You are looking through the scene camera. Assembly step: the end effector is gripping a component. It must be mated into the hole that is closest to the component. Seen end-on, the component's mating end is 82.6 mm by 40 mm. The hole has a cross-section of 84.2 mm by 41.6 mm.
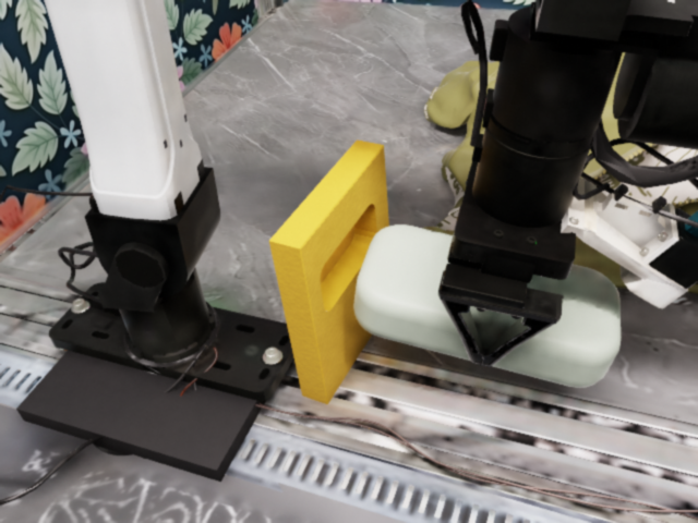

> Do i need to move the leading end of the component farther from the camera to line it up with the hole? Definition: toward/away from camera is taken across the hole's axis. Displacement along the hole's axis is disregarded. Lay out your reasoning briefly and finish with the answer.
Leading end at (362, 271), hole at (350, 256)
Gap along the axis ≈ 10.0 mm
Pushed straight in, it lands at (349, 267)
Its miss has a component of 2.0 px farther from the camera
Scale that way ≈ 0.56 px/mm
Offset = 2.0 / 0.56 = 3.6 mm
=> no
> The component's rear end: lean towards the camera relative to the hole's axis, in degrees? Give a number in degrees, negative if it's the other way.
-15
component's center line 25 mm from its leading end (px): (397, 279)
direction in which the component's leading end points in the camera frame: [-0.96, -0.24, 0.13]
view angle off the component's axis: 84°
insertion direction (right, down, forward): [-0.89, -0.24, 0.39]
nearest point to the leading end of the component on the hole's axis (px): (363, 259)
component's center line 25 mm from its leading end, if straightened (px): (395, 279)
